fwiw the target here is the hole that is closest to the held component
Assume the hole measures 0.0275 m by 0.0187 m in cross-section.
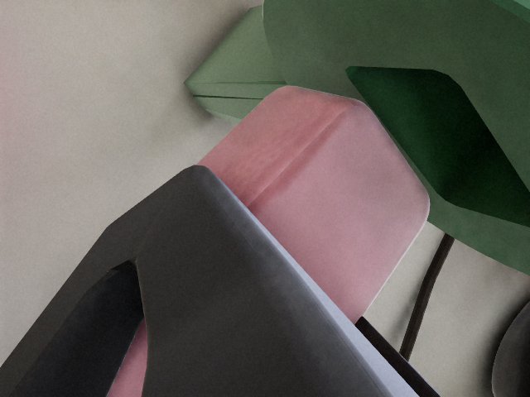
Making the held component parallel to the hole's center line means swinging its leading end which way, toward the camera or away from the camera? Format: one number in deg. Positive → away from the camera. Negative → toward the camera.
1
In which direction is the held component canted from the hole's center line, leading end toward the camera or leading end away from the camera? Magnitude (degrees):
1° toward
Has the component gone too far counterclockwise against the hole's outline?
No
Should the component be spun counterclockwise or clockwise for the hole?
Counterclockwise
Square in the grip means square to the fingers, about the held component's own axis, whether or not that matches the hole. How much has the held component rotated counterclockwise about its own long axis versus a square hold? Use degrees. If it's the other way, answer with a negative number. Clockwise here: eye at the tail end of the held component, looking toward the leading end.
-5
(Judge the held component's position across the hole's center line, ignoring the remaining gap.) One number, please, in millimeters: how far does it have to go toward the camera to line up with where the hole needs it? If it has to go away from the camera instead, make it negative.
+4 mm
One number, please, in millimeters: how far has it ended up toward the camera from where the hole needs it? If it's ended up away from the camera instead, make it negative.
-4 mm
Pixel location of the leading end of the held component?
(364, 136)
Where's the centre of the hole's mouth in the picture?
(446, 149)
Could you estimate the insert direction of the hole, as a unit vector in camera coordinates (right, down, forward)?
[0.63, -0.76, 0.17]
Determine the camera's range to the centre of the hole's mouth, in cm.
7.9 cm
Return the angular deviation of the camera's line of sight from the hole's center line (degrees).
67
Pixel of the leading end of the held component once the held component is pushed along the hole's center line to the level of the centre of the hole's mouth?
(381, 115)
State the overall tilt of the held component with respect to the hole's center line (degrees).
1
